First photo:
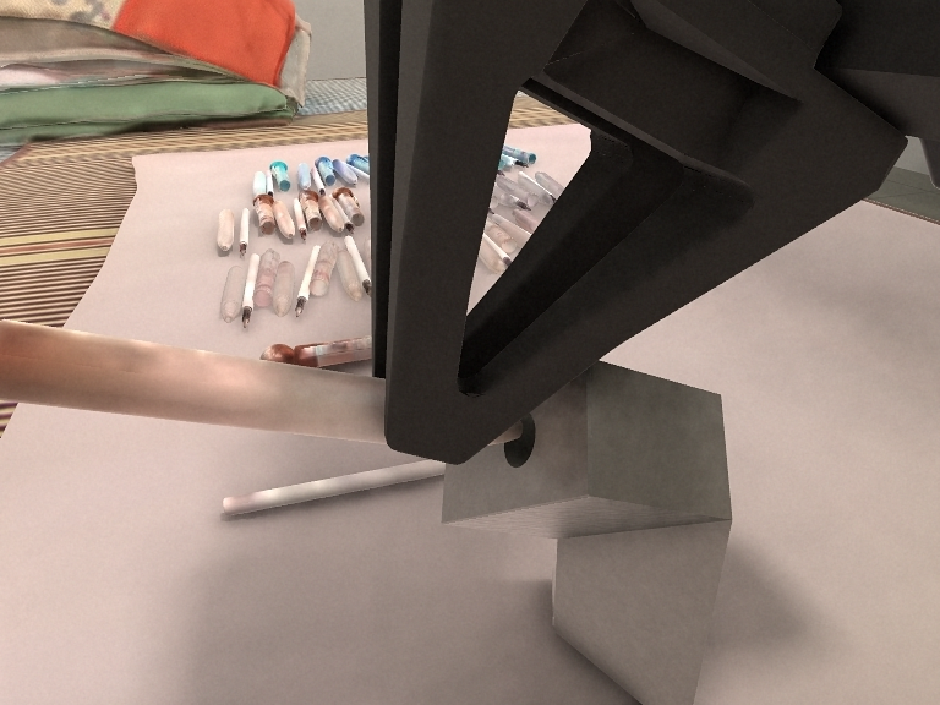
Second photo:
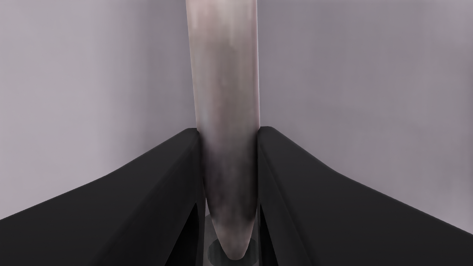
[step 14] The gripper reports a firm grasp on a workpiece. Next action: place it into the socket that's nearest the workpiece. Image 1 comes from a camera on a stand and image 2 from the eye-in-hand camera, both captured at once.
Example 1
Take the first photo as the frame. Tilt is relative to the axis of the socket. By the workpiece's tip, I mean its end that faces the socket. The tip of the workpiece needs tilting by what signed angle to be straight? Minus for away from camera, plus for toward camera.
-2°
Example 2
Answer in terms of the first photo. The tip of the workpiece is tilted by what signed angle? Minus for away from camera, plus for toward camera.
+2°
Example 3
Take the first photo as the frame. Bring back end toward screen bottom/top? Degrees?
Toward screen top, 4°
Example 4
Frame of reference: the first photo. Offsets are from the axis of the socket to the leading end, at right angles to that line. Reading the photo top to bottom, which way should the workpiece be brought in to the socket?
Toward the bottom
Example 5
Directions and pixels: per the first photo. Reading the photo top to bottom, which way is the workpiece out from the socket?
Toward the top
